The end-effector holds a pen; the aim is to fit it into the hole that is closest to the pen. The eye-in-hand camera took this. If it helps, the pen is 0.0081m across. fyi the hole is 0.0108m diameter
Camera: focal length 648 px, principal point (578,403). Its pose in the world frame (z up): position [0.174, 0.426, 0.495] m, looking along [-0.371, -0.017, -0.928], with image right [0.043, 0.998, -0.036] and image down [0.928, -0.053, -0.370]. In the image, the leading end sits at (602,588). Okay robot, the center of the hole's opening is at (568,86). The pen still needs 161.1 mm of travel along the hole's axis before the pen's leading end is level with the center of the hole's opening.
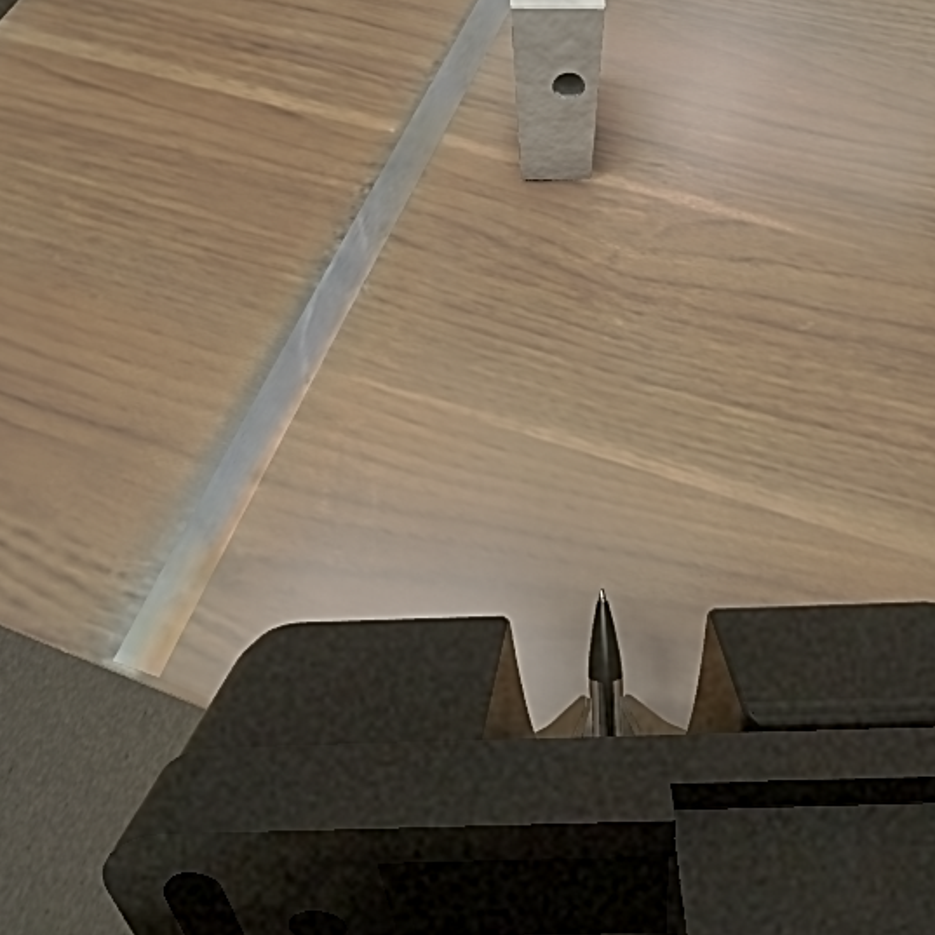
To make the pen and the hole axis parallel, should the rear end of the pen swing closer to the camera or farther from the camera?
closer

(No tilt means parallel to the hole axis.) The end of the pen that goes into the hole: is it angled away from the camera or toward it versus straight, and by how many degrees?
Toward the camera, 16°

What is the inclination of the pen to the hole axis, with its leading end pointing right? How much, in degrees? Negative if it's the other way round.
1

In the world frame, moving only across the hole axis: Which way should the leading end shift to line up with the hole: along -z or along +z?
-z

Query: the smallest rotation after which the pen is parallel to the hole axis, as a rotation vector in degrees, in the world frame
[0, -16, 1]

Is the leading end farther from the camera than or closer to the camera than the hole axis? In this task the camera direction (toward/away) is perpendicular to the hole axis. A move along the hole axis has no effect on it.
closer

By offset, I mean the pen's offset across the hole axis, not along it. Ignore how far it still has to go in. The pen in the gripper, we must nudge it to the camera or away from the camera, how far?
Away from the camera, 2.6 mm.

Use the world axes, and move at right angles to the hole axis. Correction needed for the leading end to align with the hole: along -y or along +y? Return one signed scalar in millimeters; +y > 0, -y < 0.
-1.9

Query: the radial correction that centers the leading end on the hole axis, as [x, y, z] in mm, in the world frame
[0.0, -1.9, -2.6]
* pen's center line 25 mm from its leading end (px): (606,699)
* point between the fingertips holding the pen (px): (604,711)
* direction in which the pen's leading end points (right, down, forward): [-0.04, -0.99, 0.10]
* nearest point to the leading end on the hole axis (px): (594,590)
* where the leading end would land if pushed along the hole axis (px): (573,79)
